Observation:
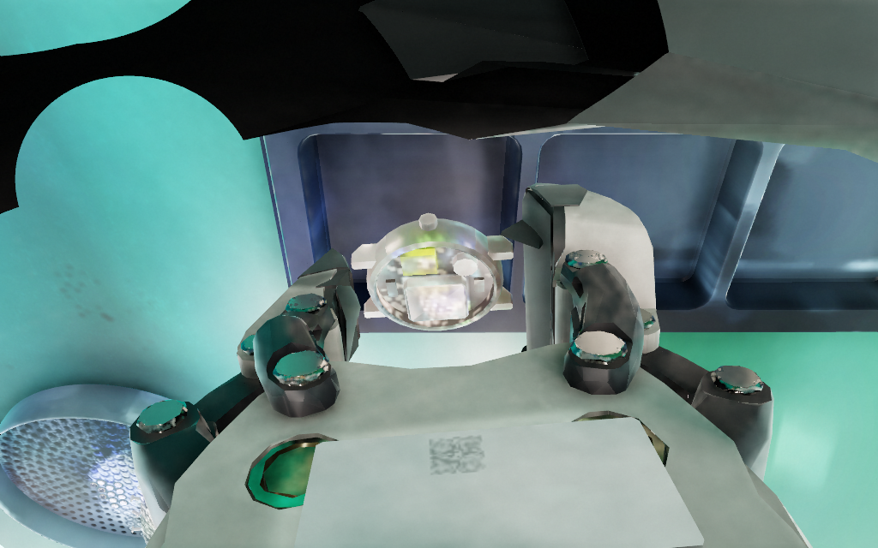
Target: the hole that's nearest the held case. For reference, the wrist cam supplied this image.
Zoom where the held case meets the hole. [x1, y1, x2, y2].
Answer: [250, 20, 710, 480]
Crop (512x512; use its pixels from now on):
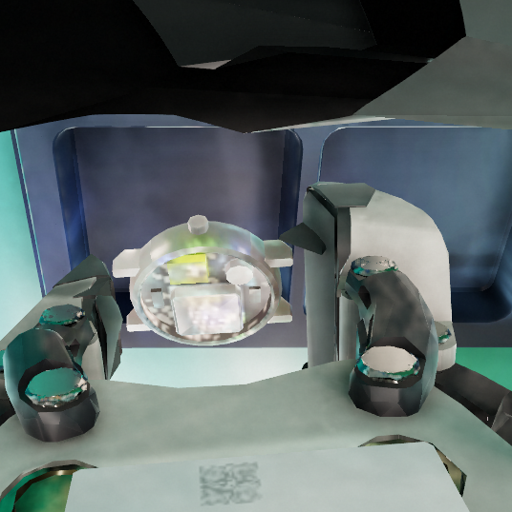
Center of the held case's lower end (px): (205, 271)
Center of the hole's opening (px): (180, 234)
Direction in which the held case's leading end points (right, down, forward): [-0.01, -0.72, 0.69]
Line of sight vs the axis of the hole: 34°
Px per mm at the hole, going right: 3.7
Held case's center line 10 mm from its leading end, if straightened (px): (205, 296)
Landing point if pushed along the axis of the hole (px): (205, 234)
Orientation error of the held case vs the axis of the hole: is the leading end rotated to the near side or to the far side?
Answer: Near side
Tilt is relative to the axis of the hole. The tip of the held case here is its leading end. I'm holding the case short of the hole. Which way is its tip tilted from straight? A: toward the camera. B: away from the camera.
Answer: A
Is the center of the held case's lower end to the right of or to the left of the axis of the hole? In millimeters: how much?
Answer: Right, 6.9 mm
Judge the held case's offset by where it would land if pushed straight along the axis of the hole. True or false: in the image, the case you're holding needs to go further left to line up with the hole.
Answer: True
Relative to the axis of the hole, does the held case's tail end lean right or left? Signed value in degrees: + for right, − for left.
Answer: 1
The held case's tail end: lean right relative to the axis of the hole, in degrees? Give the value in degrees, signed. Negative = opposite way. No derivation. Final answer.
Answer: 1
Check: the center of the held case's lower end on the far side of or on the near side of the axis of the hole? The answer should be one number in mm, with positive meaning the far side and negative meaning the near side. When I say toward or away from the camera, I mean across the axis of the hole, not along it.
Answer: -0.5
